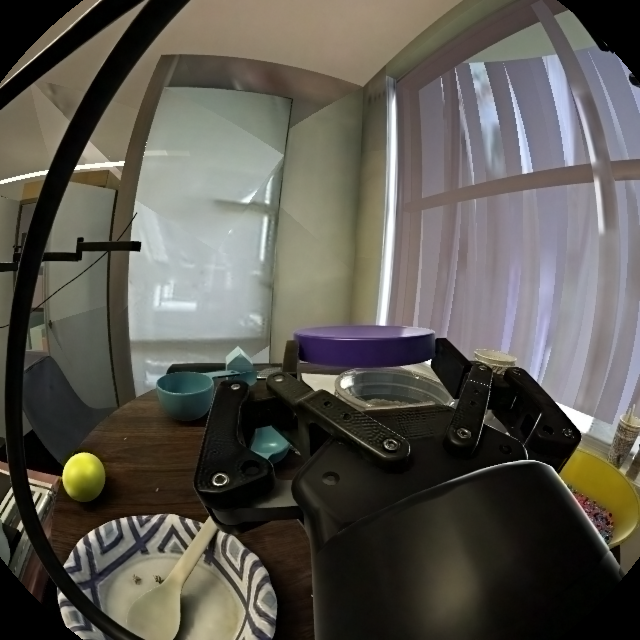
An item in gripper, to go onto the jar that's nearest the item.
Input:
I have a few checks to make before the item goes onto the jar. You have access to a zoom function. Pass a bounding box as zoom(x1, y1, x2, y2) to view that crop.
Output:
zoom(210, 190, 520, 500)
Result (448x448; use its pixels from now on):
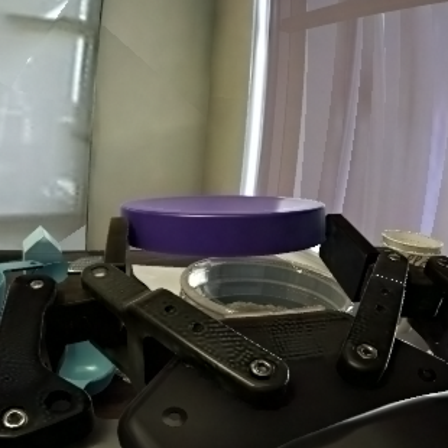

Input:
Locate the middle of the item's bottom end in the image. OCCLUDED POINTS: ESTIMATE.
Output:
x=222, y=234

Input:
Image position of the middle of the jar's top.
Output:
x=269, y=281

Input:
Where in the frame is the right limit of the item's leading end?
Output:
x=324, y=235

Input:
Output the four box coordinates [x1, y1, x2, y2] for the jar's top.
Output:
[183, 254, 352, 319]

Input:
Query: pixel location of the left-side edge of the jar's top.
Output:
x=183, y=268

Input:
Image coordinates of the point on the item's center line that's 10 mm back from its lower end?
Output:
x=222, y=212

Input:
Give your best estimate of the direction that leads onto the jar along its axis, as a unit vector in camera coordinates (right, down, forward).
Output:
[-0.09, 0.99, 0.14]

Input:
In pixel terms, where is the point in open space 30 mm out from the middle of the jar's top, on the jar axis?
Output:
x=278, y=222

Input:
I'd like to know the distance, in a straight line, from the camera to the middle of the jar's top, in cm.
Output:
19.9 cm

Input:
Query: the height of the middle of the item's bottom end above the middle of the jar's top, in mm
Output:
23.0 mm

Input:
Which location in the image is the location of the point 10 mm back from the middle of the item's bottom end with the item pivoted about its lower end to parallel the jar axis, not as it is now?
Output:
x=225, y=212

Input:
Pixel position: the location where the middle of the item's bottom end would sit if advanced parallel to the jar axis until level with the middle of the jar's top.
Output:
x=216, y=280

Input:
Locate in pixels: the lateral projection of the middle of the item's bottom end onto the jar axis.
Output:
x=276, y=236

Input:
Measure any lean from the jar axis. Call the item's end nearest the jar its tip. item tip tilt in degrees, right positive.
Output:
7

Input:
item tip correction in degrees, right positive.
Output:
-7

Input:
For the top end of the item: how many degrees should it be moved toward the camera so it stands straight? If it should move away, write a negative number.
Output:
+4°

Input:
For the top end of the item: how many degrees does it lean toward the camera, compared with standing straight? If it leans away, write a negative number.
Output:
-4°

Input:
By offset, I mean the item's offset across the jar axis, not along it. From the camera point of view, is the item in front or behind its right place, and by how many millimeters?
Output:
In front, 9.5 mm

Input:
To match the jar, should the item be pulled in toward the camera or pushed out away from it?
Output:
Pushed out

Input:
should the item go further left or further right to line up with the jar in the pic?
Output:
further right
